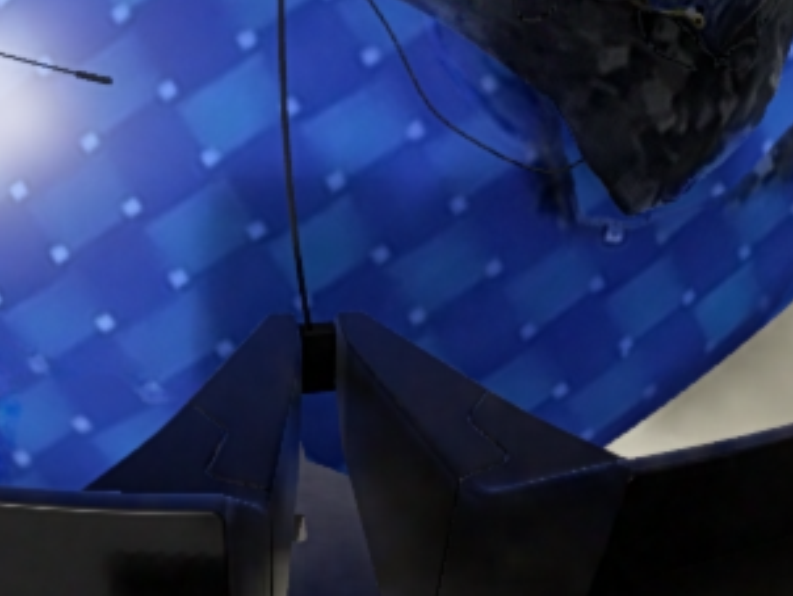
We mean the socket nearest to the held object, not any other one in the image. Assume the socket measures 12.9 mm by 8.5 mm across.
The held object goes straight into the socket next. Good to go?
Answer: No. Swing the held object's rear end 8° to the right and 14° away from the viewer, pivoting on its leading end. Twist it 6° clockwise, as seen from its rear end. Move the held object 3.2 mm to the left. Then guide it straight in.
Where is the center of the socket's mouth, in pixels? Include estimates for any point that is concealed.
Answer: (267, 523)
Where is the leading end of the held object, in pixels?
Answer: (314, 388)
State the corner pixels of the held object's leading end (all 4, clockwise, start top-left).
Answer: (290, 384), (335, 380), (339, 392), (293, 396)
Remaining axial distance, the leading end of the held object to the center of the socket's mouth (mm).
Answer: 26.2 mm
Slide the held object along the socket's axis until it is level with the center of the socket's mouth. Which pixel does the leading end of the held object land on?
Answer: (286, 526)
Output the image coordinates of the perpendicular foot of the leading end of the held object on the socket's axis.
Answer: (293, 385)
